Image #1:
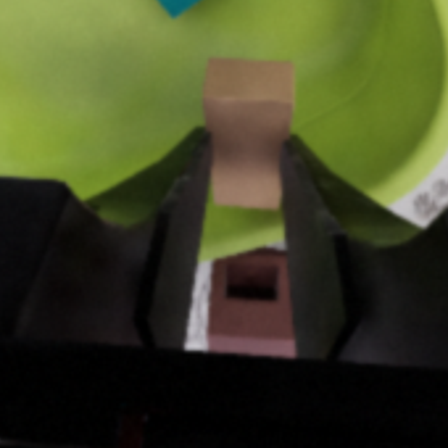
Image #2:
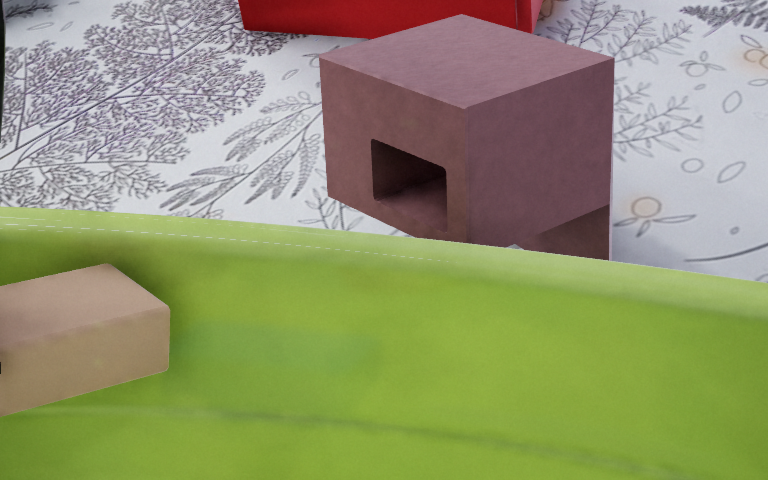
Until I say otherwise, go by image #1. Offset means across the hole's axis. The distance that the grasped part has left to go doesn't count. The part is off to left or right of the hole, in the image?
Left
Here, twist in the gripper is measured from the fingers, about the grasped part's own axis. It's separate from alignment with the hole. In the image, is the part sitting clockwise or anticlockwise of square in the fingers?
clockwise
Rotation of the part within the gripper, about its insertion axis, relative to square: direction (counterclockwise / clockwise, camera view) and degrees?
clockwise, 2°
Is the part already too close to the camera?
No
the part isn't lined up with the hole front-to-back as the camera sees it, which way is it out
back, away from the camera
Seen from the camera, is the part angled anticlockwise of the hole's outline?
No
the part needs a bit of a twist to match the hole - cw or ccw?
ccw
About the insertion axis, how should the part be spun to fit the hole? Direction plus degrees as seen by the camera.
CCW 2°
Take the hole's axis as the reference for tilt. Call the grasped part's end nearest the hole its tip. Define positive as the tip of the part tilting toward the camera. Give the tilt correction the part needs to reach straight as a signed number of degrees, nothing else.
7
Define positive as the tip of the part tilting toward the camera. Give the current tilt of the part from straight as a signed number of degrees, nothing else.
-7
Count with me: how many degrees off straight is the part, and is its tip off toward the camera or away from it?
7 degrees, away from the camera.
